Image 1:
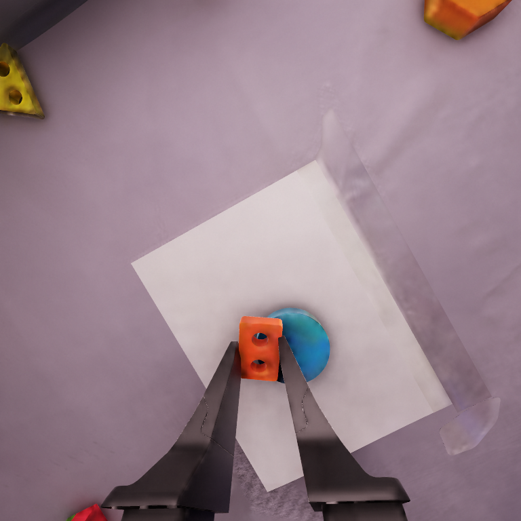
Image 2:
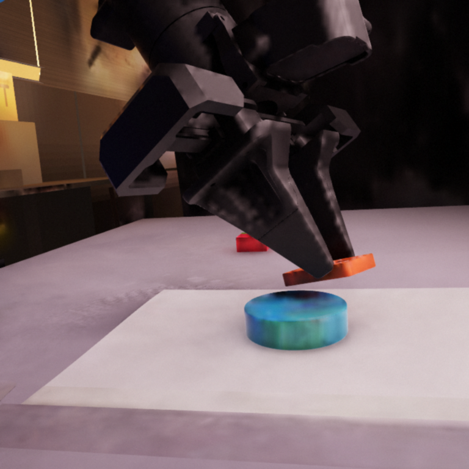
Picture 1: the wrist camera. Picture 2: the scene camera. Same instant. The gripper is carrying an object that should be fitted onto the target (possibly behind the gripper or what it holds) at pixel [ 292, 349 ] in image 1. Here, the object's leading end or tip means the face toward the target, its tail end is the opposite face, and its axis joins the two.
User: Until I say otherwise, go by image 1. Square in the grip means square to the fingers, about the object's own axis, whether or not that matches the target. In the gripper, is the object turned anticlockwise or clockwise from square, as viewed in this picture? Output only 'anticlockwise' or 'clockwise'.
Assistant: clockwise
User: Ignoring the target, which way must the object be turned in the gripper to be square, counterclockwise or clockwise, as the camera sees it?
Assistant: It must be turned counterclockwise in the gripper.
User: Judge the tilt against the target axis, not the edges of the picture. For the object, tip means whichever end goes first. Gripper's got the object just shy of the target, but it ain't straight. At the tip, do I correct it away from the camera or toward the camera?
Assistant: Away
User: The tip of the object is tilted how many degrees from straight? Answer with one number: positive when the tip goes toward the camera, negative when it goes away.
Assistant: +14.7°
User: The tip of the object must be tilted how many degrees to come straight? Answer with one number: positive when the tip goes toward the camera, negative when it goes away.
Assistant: -14.7°
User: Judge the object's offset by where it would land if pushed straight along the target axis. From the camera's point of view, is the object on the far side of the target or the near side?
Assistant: The near side
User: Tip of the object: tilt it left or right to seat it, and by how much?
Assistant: Left by 2.5°
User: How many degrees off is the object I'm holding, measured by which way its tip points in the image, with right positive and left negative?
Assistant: 2.5°
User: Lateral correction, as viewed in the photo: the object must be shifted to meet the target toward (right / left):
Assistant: Right
